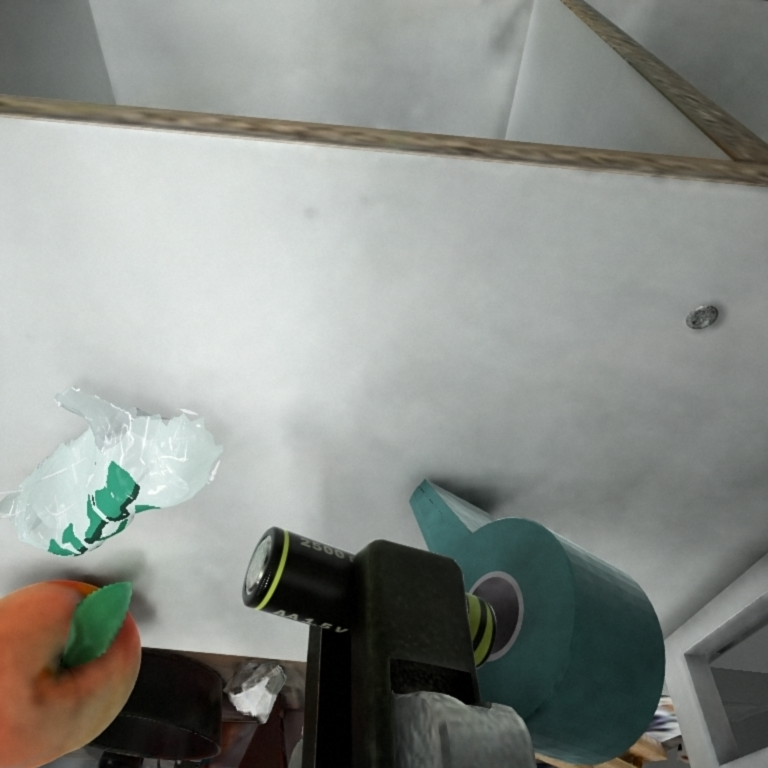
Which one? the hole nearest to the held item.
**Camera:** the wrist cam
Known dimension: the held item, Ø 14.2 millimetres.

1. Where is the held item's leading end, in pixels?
(480, 635)

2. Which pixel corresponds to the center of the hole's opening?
(490, 614)

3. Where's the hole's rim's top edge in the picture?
(501, 577)

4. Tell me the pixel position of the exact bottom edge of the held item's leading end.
(472, 669)

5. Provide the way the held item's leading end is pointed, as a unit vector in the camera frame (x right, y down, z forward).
[0.85, 0.41, 0.34]

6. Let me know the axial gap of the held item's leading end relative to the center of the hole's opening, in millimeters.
12.3 mm

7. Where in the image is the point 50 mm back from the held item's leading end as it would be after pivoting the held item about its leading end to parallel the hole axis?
(273, 549)

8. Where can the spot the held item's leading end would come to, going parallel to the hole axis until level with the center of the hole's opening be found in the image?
(521, 651)

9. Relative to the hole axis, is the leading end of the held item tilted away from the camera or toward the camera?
Toward

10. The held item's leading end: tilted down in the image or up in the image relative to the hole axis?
Up

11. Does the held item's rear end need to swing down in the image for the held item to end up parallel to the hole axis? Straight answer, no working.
No

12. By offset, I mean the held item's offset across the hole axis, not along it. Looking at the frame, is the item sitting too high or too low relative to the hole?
Too low

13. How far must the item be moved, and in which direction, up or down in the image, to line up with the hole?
4.9 mm up

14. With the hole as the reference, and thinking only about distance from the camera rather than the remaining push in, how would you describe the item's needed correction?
Further from the camera

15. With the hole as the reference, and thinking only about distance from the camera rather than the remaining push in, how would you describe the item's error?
Closer to the camera than the target
